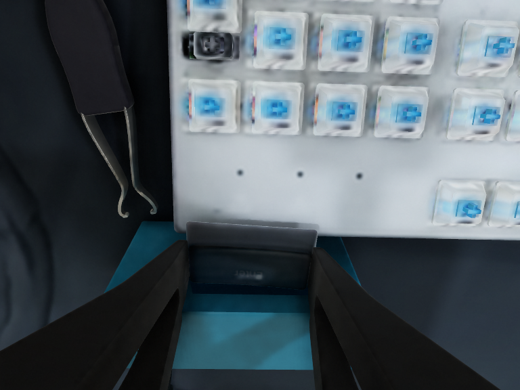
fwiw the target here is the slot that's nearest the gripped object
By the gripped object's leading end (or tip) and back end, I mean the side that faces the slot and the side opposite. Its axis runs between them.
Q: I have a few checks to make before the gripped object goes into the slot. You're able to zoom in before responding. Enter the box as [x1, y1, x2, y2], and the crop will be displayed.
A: [120, 110, 400, 390]
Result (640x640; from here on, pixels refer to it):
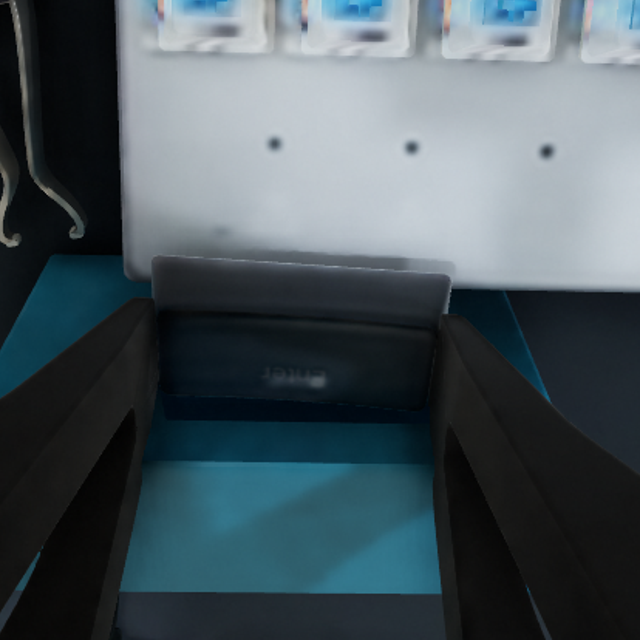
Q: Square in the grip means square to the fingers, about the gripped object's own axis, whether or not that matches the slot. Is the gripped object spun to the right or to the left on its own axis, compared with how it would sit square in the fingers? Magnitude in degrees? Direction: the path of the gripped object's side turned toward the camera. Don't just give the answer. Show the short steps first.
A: Across its leading end, its midline runs from [149, 379] to [438, 399]
Square in the fingers, that would run from [149, 381] to [438, 397]
So it's rolled about 1° to the left
Final answer: 1° left
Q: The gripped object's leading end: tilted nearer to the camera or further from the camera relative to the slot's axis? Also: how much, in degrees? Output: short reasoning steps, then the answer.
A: If it were straight, the gripped object would be seen about 52° from end-on
It's seen about 51° from end-on
Its back end leans 52 - 51 = 1° nearer to the camera, so its leading end points further from the camera
Final answer: 1° further
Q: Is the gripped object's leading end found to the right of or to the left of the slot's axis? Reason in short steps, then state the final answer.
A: Leading end at [294, 389], slot at [304, 396]
Gap along the axis ≈ 1.0 mm
Pushed straight in, it lands at [293, 395]
Its miss has a component of 10.7 px to the left
Scale that way ≈ 6.98 px/mm
Offset = 10.7 / 6.98 = 1.5 mm
Final answer: left
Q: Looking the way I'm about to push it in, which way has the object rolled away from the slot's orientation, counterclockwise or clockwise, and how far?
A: Clockwise, 3°.
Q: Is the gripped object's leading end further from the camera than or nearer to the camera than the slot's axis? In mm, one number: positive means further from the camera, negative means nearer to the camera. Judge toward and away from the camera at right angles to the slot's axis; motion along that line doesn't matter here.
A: 0.2
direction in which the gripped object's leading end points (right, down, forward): [-0.06, 0.89, 0.44]
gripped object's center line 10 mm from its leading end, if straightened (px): [296, 331]
